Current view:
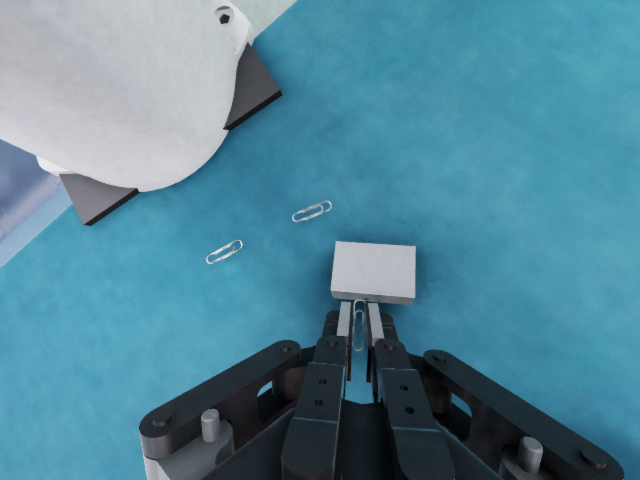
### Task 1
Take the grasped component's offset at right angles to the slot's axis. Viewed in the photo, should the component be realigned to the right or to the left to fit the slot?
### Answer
Right
